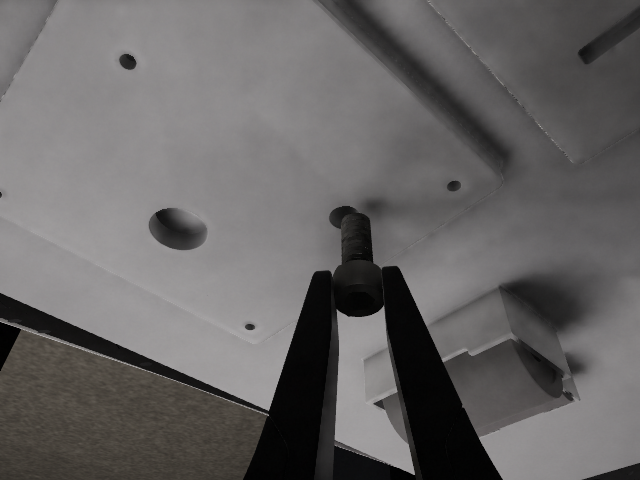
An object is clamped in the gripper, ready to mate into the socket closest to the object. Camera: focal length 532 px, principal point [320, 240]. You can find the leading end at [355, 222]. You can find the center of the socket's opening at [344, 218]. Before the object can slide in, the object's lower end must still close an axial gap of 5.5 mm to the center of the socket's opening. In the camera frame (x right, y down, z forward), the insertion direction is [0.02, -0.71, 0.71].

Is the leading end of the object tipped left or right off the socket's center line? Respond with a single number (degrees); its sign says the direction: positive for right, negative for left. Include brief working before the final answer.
Leading end at [355, 222]
20 mm back along its center line: [358, 275]
If it were straight, that would be at [358, 276]
The difference has a component of 0.0 px left
At about 3.99 px/mm, that's 0.0 / 3.99 = 0.0 mm
Its rear end leans asin(0.0 / 20) = 0° that way
So: 0

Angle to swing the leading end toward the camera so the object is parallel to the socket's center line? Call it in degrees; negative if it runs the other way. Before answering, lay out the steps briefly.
Leading end at [355, 222]
20 mm back along its center line: [358, 275]
If it were straight, that would be at [358, 276]
The difference has a component of 0.8 px toward the camera
At about 2.63 px/mm, that's 0.8 / 2.63 = 0.3 mm
Its rear end leans asin(0.3 / 20) = 1° that way, so its leading end points away from the camera
So: +1

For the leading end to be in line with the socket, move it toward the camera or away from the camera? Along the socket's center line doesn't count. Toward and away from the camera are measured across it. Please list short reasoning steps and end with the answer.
Leading end at [355, 222], socket at [344, 218]
Gap along the axis ≈ 5.5 mm
Pushed straight in, it lands at [354, 209]
Its miss has a component of 8.6 px toward the camera
Scale that way ≈ 2.58 px/mm
Offset = 8.6 / 2.58 = 3.3 mm
So: away

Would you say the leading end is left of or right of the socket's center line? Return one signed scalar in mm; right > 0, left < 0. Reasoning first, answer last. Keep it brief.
Leading end at [355, 222], socket at [344, 218]
Gap along the axis ≈ 5.5 mm
Pushed straight in, it lands at [354, 209]
Its miss has a component of 10.3 px right
Scale that way ≈ 3.48 px/mm
Offset = 10.3 / 3.48 = 3.0 mm
So: +3.0
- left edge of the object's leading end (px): [340, 222]
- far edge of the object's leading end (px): [355, 232]
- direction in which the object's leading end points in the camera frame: [0.02, -0.70, 0.72]
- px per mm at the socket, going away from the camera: 2.5
